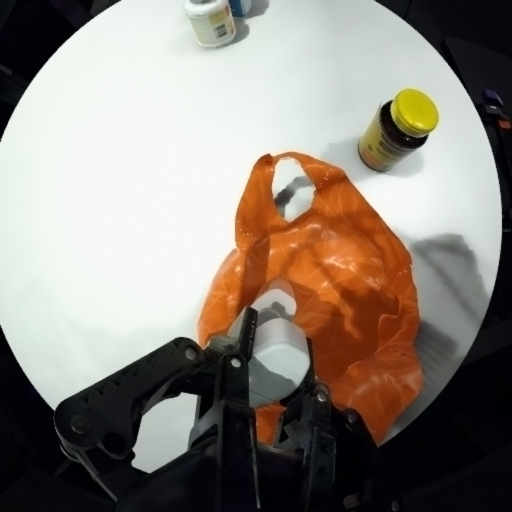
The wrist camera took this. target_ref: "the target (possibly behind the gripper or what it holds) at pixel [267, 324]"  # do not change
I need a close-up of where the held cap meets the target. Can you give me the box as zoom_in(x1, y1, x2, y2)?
zoom_in(200, 280, 340, 420)
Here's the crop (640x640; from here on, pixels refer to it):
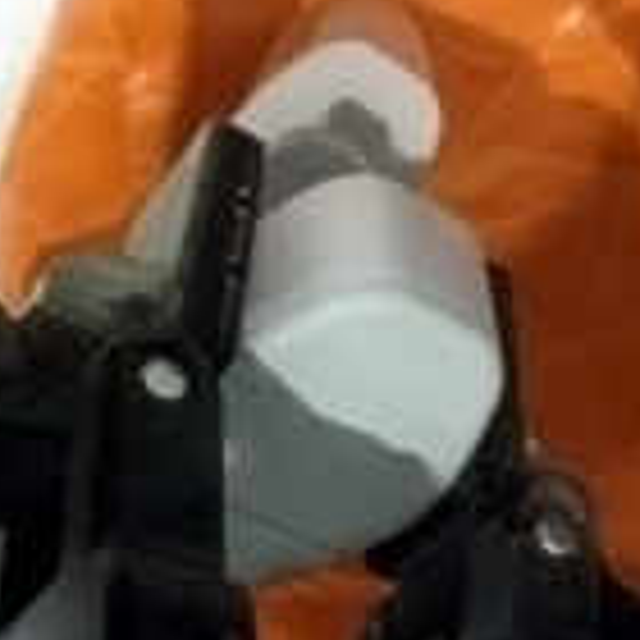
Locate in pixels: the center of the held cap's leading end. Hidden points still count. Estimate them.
[310, 333]
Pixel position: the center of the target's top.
[308, 203]
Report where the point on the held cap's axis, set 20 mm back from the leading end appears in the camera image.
[308, 456]
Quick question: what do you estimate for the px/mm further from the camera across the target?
6.6
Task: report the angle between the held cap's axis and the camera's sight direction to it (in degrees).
40°
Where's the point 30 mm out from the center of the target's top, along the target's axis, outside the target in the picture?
[296, 270]
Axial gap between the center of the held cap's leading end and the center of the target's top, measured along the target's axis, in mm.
37 mm
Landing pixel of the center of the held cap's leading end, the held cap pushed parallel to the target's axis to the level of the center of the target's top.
[322, 239]
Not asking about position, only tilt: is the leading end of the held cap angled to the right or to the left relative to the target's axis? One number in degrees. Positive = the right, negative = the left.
-5
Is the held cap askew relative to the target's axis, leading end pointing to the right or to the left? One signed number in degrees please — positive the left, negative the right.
5
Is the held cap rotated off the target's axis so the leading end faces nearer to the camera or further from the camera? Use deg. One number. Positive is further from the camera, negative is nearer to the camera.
-18
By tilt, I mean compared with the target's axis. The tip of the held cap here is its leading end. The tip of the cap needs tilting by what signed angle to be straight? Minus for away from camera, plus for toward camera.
-18°
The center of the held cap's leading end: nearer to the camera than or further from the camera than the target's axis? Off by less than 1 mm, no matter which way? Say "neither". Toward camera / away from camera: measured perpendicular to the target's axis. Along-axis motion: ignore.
Further
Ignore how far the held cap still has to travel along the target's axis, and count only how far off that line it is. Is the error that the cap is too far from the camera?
Yes
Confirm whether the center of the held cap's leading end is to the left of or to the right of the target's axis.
Right
